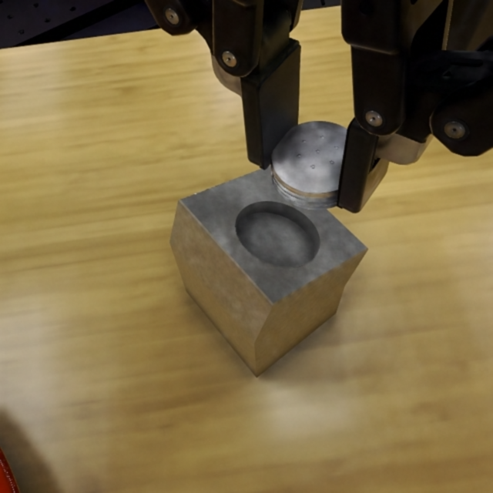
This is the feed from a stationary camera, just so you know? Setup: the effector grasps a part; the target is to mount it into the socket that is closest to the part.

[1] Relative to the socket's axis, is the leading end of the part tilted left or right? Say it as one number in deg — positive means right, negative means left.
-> +14
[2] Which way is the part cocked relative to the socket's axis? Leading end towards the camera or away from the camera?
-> away
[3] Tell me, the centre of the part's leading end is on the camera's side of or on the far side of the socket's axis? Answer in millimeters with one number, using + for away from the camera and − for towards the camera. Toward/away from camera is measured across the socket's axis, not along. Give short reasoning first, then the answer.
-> Leading end at [316, 171], socket at [278, 232]
Gap along the axis ≈ 29.0 mm
Pushed straight in, it lands at [290, 229]
Its miss has a component of 7.8 px away from the camera
Scale that way ≈ 1.85 px/mm
Offset = 7.8 / 1.85 = 4.2 mm
Answer: +4.2
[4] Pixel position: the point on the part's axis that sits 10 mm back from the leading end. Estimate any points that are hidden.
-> [317, 152]
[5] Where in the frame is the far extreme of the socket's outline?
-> [290, 206]
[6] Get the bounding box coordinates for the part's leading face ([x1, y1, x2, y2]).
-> [271, 136, 363, 210]
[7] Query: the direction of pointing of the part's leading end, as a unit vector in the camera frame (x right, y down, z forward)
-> [0.09, 0.49, 0.87]
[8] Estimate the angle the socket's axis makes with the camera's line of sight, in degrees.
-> 46
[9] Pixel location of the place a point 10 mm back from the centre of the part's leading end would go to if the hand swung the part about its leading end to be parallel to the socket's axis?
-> [327, 148]
